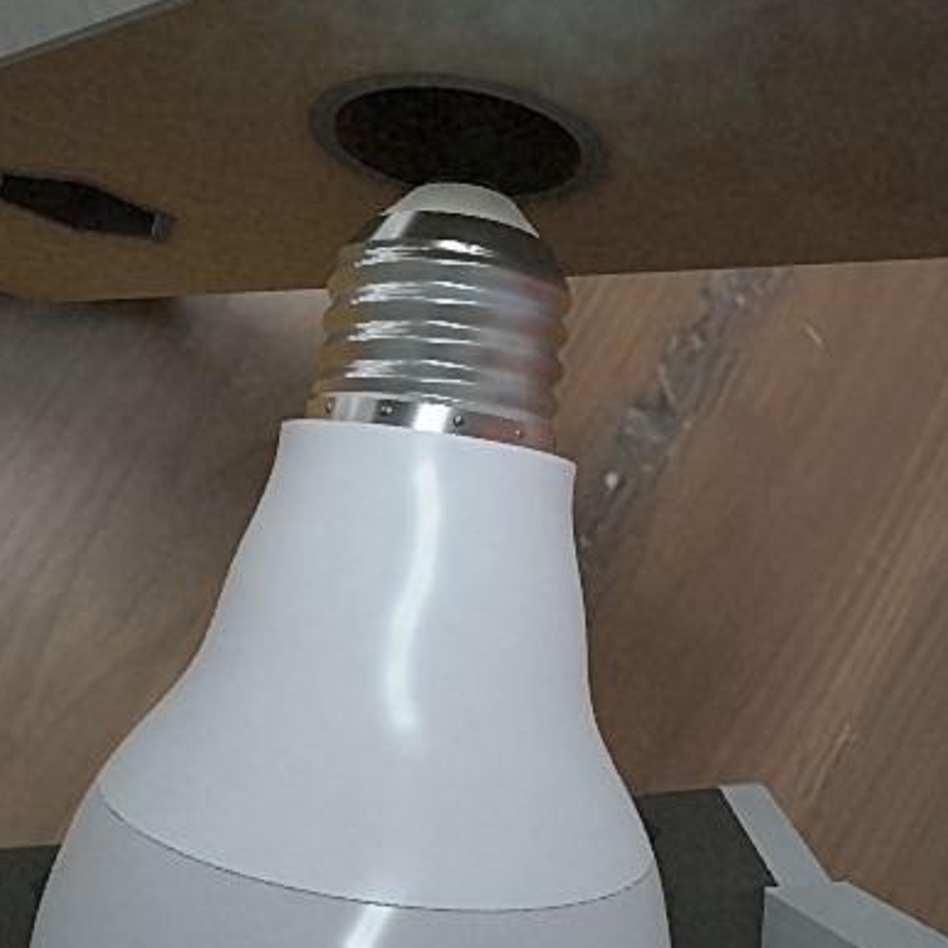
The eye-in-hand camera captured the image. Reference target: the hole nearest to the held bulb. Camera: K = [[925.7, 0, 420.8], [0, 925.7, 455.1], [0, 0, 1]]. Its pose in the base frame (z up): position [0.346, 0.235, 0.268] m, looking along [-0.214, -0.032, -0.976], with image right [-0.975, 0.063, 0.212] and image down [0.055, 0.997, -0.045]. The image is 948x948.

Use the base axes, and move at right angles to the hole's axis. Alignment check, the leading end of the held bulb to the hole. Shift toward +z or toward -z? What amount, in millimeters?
4.2 mm -z
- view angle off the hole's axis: 67°
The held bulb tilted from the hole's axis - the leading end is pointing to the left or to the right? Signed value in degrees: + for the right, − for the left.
0
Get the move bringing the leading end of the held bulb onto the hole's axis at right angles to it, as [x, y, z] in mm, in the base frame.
[0.8, -0.2, -4.2]
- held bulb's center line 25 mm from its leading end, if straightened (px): (430, 421)
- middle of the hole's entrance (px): (456, 148)
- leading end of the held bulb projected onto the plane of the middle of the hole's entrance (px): (473, 135)
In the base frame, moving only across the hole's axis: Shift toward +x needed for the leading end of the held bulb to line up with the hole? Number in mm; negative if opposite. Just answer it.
+0.8
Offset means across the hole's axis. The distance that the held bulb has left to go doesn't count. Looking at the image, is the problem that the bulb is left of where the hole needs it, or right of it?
It's right of it.
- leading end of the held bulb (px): (466, 185)
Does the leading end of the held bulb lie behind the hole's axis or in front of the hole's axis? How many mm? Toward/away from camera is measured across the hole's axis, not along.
4.0 mm in front
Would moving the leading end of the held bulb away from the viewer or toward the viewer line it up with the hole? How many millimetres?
4.0 mm away
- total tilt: 1°
